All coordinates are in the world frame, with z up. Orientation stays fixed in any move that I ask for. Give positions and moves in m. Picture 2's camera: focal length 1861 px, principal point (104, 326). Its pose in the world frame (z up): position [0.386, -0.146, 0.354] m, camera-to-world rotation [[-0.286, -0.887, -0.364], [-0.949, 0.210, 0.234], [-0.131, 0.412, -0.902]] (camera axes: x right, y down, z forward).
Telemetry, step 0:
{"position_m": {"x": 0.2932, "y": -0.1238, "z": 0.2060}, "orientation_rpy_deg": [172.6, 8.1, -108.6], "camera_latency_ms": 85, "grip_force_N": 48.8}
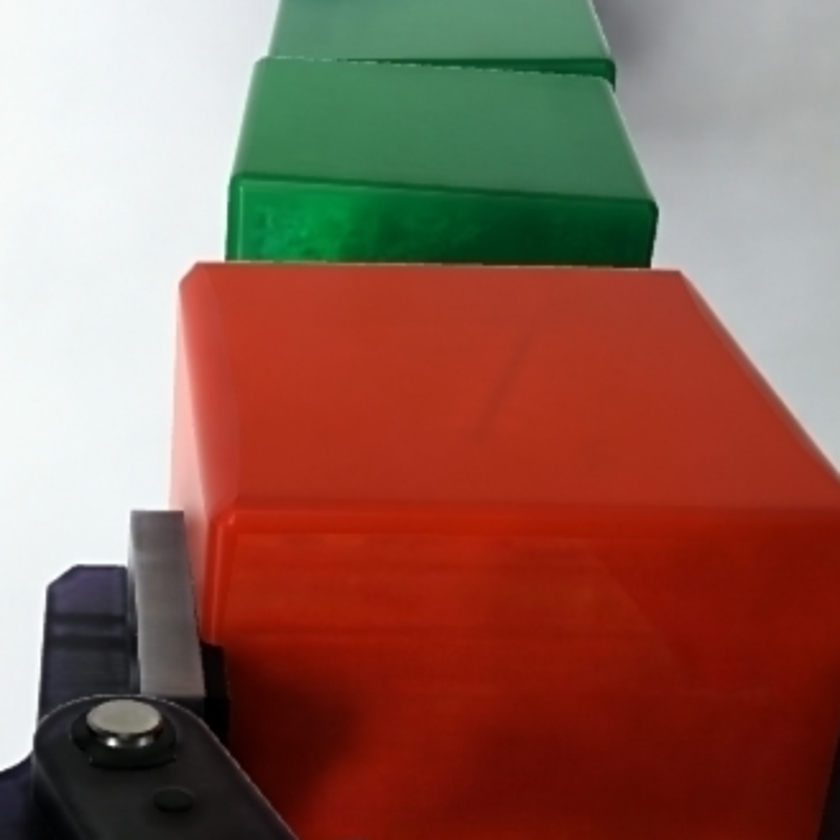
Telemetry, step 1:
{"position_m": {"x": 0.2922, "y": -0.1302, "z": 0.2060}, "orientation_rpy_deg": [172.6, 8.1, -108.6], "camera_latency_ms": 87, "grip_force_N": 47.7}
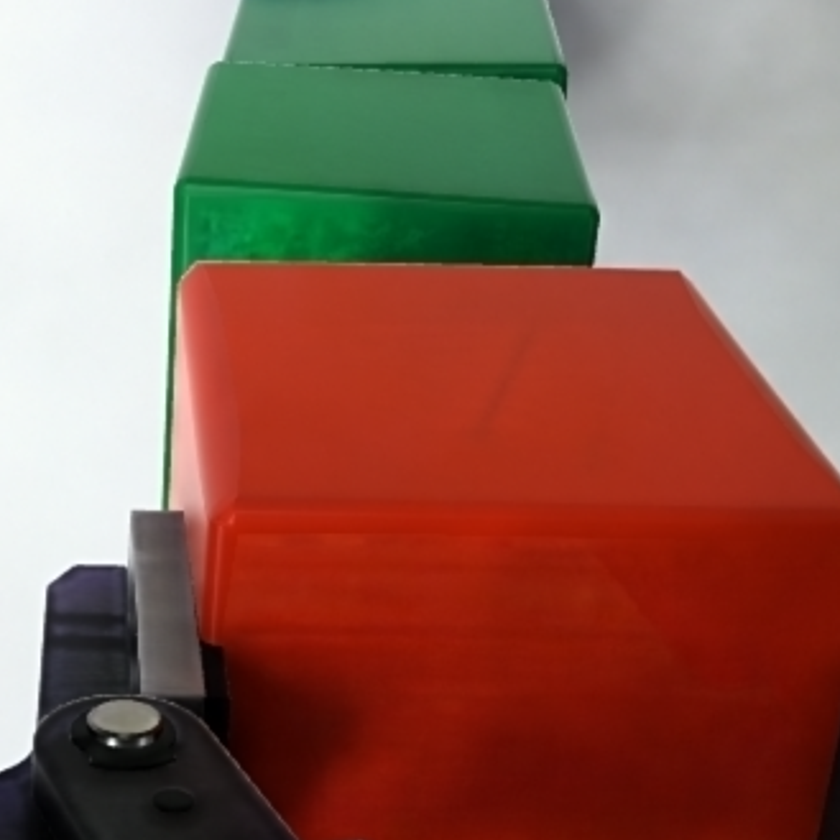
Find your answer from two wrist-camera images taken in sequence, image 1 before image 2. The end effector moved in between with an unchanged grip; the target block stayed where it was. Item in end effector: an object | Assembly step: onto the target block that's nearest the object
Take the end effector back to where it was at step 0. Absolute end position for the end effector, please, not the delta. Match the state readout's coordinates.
{"x": 0.2932, "y": -0.1238, "z": 0.2060}
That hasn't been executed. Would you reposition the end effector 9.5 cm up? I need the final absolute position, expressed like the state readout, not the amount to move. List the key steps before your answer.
Now at {"x": 0.2922, "y": -0.1302, "z": 0.2060}
Move by {"x": 0.0000, "y": 0.0000, "z": 0.0950}
x: 0.2922 + 0.0000 = 0.2922
y: -0.1302 + 0.0000 = -0.1302
z: 0.2060 + 0.0950 = 0.3010
Final answer: {"x": 0.2922, "y": -0.1302, "z": 0.3010}
